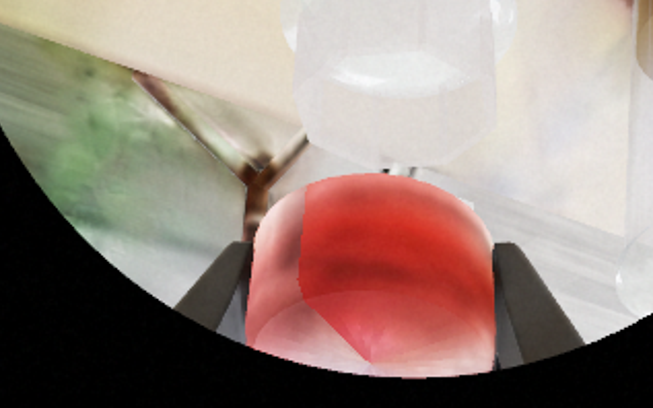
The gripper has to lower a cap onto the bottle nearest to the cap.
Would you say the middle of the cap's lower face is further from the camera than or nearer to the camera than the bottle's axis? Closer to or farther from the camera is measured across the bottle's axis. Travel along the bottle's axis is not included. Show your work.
Leading end at (374, 258), bottle at (395, 111)
Gap along the axis ≈ 14.2 mm
Pushed straight on, it lands at (376, 170)
Its miss has a component of 59.4 px further from the camera
Scale that way ≈ 4.41 px/mm
Offset = 59.4 / 4.41 = 13.5 mm
Final answer: Further
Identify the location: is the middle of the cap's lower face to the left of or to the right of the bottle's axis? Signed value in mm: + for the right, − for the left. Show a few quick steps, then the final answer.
Leading end at (374, 258), bottle at (395, 111)
Gap along the axis ≈ 14.2 mm
Pushed straight on, it lands at (376, 170)
Its miss has a component of 17.1 px to the left
Scale that way ≈ 7.42 px/mm
Offset = 17.1 / 7.42 = 2.3 mm
Final answer: -2.3
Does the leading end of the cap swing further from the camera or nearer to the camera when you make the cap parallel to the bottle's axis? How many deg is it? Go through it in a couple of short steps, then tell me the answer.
If it were straight, the cap would be seen about 60° from end-on
It's seen about 50° from end-on
Its back end leans 60 - 50 = 10° nearer to the camera, so its leading end points further from the camera
Final answer: Nearer, 10°
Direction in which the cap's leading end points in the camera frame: [0.03, -0.79, 0.61]
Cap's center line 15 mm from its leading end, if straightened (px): (370, 360)
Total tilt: 10°
